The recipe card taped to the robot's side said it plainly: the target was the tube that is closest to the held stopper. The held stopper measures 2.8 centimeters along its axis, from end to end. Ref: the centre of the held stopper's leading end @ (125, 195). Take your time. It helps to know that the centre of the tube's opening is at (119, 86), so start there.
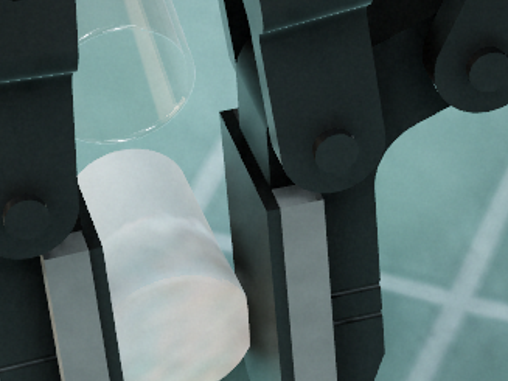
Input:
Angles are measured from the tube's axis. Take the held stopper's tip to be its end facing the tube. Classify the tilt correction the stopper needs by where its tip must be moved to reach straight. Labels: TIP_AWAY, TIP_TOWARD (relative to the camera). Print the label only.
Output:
TIP_TOWARD
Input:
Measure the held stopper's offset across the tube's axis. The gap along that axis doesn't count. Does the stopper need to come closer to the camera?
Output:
Yes.
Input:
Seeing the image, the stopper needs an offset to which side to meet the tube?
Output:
The right
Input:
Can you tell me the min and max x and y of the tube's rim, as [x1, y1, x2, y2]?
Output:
[49, 30, 188, 140]
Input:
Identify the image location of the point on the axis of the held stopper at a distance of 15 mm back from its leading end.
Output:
(151, 270)
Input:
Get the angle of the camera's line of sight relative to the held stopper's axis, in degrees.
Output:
40.7°
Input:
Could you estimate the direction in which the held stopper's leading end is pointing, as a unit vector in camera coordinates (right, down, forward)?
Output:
[-0.26, -0.63, 0.73]
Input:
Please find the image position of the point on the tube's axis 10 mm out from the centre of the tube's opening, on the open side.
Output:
(136, 138)
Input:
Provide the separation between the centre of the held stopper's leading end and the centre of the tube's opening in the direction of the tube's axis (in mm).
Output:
9.1 mm
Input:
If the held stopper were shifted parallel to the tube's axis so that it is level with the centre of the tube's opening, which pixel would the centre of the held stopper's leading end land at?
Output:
(110, 148)
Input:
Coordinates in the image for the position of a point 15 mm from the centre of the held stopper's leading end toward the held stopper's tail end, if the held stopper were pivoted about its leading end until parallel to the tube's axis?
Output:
(151, 277)
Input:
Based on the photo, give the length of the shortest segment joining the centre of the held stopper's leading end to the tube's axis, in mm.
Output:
10.4 mm
